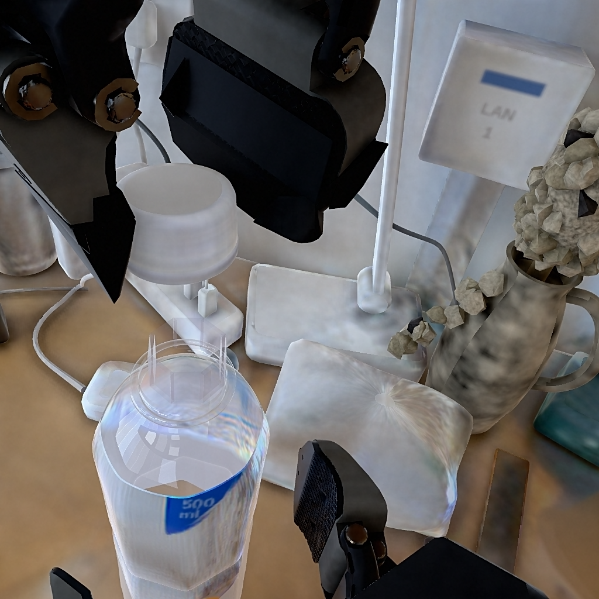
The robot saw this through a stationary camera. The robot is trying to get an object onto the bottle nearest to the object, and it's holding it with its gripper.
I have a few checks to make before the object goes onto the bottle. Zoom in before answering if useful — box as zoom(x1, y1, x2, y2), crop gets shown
zoom(20, 90, 340, 410)
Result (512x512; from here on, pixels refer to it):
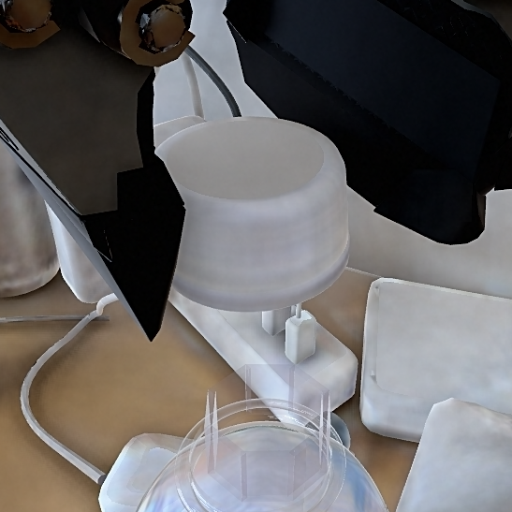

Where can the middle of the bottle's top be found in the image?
(269, 408)

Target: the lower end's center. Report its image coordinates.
(256, 253)

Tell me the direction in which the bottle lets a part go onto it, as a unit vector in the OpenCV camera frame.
[-0.15, 0.71, 0.69]

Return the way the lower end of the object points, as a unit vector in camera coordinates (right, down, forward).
[-0.07, 0.75, 0.66]

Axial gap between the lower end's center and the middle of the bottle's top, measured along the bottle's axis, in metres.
0.035 m

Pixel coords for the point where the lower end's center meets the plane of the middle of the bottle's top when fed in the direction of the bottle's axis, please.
(257, 399)

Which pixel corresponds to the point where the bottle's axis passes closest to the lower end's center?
(269, 263)

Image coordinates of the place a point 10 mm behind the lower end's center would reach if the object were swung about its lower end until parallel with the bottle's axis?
(255, 202)

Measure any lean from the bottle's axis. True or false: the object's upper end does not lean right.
true

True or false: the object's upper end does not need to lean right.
false

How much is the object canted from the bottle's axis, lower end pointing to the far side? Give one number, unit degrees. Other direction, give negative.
-3

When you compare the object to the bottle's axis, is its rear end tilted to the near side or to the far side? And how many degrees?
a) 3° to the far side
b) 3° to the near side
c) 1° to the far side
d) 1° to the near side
a

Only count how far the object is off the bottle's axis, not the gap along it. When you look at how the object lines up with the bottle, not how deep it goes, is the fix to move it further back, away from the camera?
No

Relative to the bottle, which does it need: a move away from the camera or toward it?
toward
